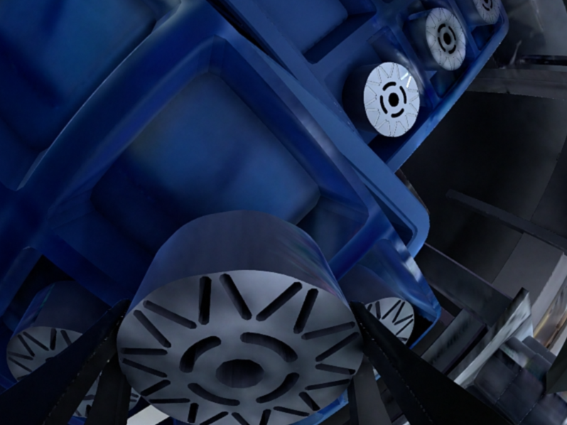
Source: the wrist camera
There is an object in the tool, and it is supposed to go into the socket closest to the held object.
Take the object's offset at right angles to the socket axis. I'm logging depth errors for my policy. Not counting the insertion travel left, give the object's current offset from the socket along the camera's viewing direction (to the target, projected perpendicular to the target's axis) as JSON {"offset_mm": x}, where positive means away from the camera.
{"offset_mm": 30}

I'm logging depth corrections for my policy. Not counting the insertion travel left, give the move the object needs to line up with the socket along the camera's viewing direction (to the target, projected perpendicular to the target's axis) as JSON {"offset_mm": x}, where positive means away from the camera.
{"offset_mm": -30}

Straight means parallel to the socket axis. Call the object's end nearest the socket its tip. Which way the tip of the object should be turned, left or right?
It should be turned to the left.
